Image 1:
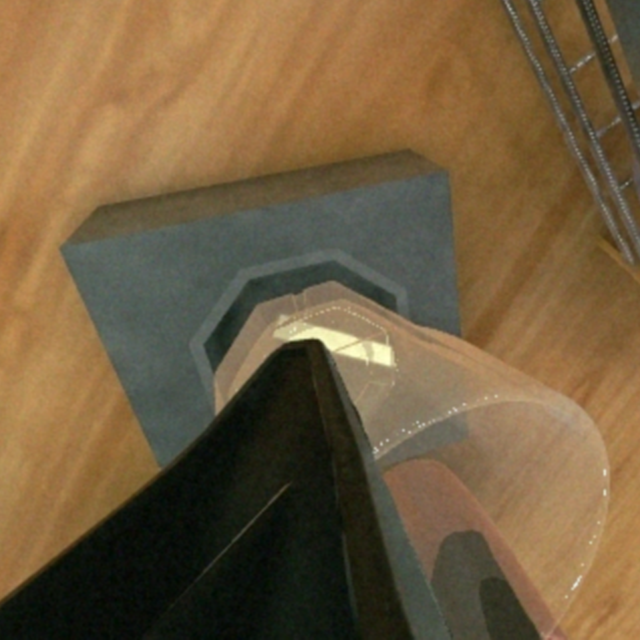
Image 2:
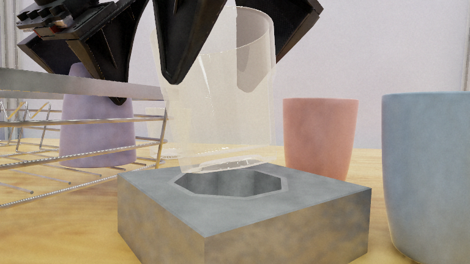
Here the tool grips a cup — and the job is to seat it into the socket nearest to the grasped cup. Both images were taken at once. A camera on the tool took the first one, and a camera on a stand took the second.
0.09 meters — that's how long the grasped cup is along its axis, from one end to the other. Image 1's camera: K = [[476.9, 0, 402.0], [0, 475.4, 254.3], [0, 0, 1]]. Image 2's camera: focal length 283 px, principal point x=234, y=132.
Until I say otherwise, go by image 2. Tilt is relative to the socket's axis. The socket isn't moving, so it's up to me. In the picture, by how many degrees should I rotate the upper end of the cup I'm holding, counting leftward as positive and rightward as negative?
-10°
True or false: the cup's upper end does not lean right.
true
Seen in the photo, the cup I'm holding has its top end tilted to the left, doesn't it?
Yes
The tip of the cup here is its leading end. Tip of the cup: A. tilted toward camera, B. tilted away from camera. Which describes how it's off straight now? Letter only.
A
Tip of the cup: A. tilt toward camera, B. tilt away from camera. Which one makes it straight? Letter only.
B
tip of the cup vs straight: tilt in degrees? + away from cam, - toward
-6°
